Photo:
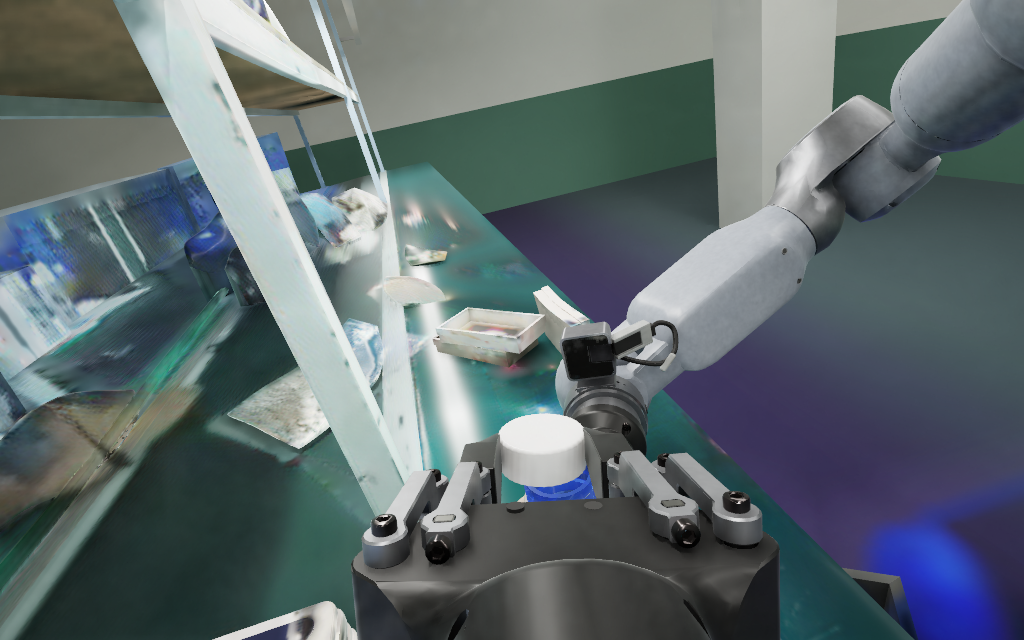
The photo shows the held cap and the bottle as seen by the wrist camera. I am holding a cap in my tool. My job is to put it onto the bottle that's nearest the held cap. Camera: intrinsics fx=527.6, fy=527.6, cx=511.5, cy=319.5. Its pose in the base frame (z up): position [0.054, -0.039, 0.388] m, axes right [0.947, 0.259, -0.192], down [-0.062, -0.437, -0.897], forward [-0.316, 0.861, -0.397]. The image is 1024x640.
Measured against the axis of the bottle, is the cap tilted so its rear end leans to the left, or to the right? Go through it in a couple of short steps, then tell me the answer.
Leading end at (543, 463)
10 mm back along its center line: (541, 442)
If it were straight, that would be at (539, 444)
The difference has a component of 3.2 px to the right
At about 2.38 px/mm, that's 3.2 / 2.38 = 1.3 mm
Its rear end leans asin(1.3 / 10) = 7° that way, so its leading end points to the left
=> right
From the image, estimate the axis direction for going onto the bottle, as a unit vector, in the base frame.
[0.00, 0.00, -1.00]
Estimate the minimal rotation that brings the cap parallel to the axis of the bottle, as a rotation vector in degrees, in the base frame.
[11, -4, 0]
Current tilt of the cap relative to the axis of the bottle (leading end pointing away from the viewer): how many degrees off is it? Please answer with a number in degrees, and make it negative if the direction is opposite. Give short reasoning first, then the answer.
Leading end at (543, 463)
10 mm back along its center line: (541, 442)
If it were straight, that would be at (539, 444)
The difference has a component of 2.3 px away from the viewer
At about 1.47 px/mm, that's 2.3 / 1.47 = 1.6 mm
Its rear end leans asin(1.6 / 10) = 9° that way, so its leading end points toward the viewer
=> -9
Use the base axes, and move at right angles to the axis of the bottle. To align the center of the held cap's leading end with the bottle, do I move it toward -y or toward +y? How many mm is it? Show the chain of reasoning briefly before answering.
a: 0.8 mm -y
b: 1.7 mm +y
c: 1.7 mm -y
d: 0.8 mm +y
Move to the right ≈ 5.8 mm, along [0.94, 0.33, 0.00]
Move away from the viewer ≈ -0.2 mm, along [-0.33, 0.94, 0.00]
y: 5.8 × 0.33 + -0.2 × 0.94 = 1.7 mm
=> b
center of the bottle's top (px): (558, 472)
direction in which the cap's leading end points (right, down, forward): [0.07, 0.97, 0.24]
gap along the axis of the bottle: 6.2 mm
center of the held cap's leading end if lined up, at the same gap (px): (556, 461)
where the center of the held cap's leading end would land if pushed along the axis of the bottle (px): (545, 474)
